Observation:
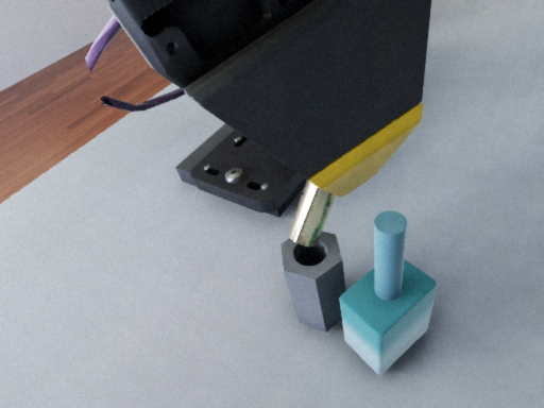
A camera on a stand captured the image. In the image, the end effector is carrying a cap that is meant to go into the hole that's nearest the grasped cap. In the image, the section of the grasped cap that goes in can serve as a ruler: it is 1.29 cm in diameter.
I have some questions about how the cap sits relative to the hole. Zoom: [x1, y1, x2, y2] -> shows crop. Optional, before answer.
[230, 160, 360, 290]
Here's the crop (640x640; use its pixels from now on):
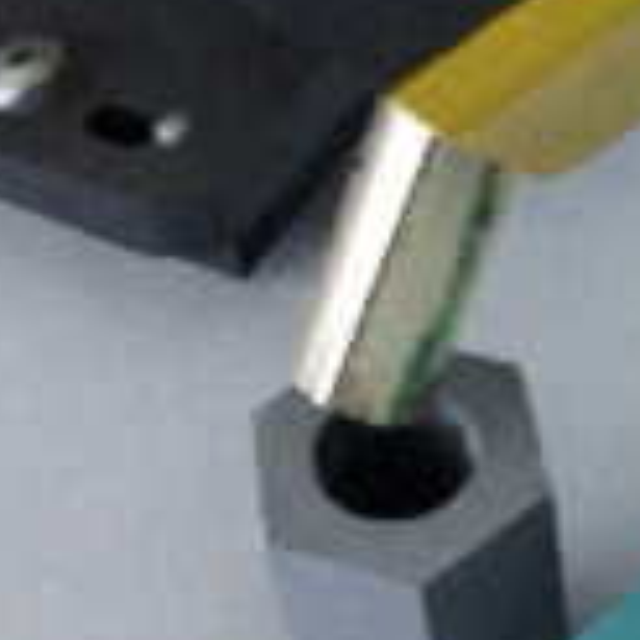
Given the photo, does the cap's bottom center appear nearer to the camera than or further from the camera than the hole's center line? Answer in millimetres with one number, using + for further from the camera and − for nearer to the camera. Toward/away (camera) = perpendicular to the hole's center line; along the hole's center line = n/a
+2.8
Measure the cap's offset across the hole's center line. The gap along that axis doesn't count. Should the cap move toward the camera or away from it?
toward
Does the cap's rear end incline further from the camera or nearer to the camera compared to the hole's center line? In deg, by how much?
Further, 21 deg
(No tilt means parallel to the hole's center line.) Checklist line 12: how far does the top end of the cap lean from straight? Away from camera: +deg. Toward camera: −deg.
21°
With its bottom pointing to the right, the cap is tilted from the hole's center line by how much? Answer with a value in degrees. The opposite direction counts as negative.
-30
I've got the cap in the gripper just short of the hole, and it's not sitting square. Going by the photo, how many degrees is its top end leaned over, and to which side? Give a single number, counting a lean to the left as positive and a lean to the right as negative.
-30°
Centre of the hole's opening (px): x=394, y=451
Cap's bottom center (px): x=357, y=383
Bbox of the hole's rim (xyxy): [311, 386, 478, 521]
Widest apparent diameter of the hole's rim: 167 px
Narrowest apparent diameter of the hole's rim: 134 px
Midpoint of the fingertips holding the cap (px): x=580, y=59
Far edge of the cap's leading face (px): x=337, y=345
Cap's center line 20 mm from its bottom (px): x=443, y=164
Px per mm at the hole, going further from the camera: 9.7
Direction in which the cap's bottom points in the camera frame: [-0.30, 0.88, 0.37]
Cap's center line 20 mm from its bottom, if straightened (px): x=320, y=212
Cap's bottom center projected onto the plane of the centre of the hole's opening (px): x=368, y=429
